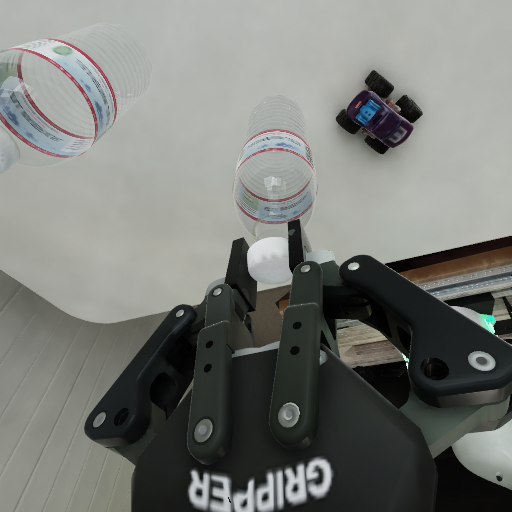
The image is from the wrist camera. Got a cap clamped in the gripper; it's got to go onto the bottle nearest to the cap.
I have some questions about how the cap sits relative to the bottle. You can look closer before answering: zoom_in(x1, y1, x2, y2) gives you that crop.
zoom_in(210, 180, 320, 290)
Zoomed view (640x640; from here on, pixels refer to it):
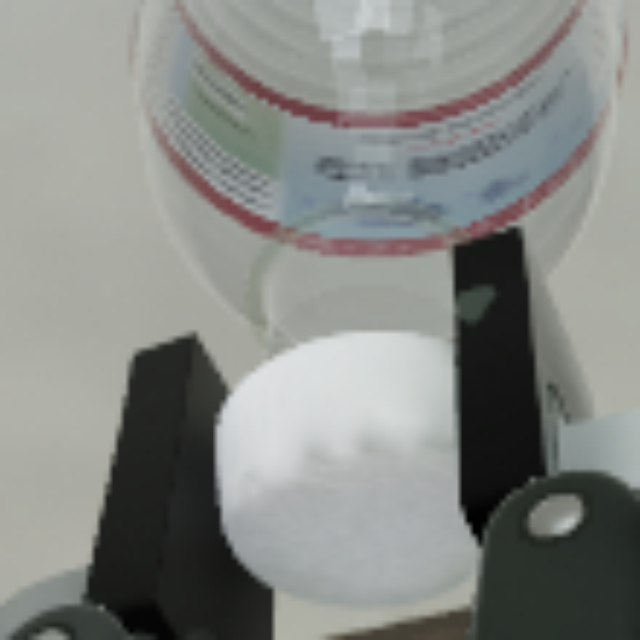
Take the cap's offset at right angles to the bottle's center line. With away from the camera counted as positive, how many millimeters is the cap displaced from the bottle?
-9.2 mm
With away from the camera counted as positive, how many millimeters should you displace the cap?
9.2 mm
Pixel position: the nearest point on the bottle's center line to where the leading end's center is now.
[369, 498]
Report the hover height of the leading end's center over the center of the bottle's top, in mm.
19.3 mm
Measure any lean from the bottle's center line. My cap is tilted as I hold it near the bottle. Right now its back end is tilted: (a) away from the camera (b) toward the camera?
a
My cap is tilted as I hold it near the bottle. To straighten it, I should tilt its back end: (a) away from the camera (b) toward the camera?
b
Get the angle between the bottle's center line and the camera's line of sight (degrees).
42 degrees
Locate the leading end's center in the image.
[367, 431]
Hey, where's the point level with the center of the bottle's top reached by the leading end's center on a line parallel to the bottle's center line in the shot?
[367, 298]
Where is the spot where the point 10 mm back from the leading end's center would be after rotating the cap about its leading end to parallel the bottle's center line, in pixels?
[366, 509]
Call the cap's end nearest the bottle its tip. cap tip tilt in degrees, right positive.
-4
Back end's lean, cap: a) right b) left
a
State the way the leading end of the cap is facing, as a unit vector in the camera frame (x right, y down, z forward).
[-0.03, -0.77, 0.64]
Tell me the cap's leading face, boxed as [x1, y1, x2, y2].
[216, 327, 518, 521]
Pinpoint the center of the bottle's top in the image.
[369, 365]
